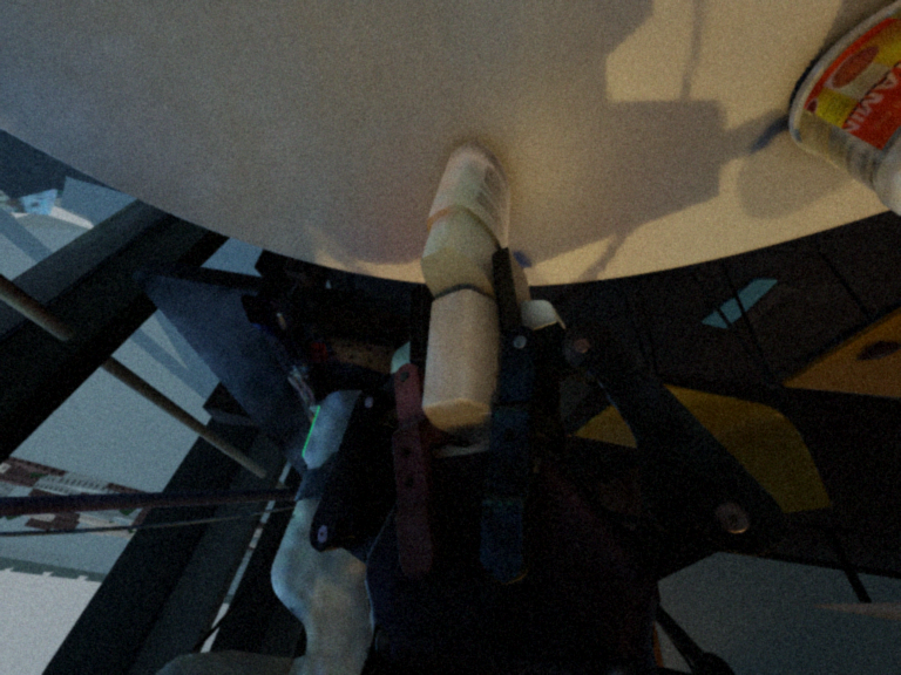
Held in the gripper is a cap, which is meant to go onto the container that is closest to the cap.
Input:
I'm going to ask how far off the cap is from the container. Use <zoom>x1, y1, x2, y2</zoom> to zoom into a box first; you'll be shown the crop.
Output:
<zoom>340, 230, 620, 510</zoom>
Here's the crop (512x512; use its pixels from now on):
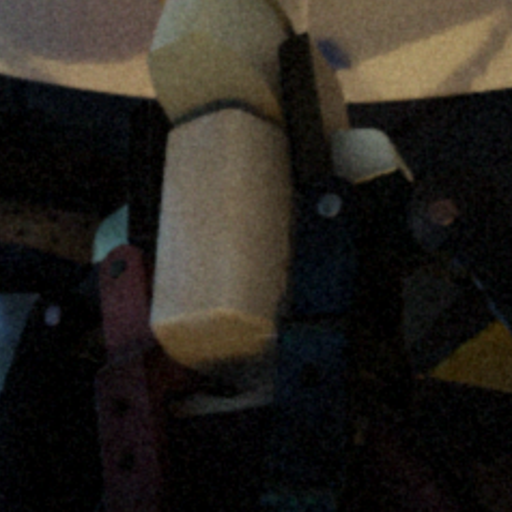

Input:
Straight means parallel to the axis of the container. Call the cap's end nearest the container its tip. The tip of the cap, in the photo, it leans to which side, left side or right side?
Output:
left

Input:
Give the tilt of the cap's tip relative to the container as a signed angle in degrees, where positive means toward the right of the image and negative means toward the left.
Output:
-5°

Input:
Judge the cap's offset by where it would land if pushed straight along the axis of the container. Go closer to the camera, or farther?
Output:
Closer.

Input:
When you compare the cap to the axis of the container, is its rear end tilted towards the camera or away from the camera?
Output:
away
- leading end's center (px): [251, 174]
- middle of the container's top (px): [222, 110]
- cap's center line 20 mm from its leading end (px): [250, 251]
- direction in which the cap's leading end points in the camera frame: [0.05, -0.84, 0.53]
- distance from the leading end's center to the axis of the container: 15.8 mm
